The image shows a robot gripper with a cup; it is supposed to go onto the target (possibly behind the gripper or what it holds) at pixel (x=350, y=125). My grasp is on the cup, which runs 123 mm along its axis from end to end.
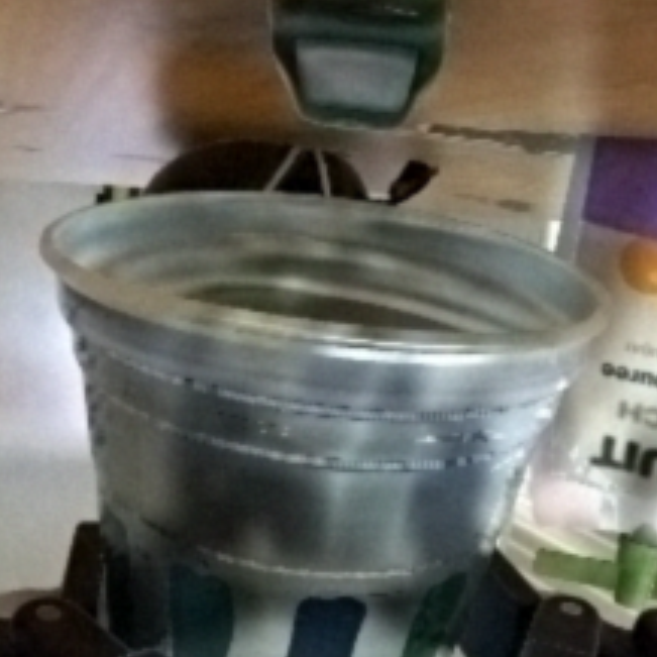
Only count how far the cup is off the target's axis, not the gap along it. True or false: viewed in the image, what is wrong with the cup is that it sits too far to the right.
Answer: False

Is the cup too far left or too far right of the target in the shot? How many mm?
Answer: Left, 1.9 mm

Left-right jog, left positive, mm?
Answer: -1.9 mm

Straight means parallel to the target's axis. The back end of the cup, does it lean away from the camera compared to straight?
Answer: Yes

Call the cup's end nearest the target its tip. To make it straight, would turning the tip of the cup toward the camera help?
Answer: No

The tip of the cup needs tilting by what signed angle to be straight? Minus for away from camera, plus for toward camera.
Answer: -13°
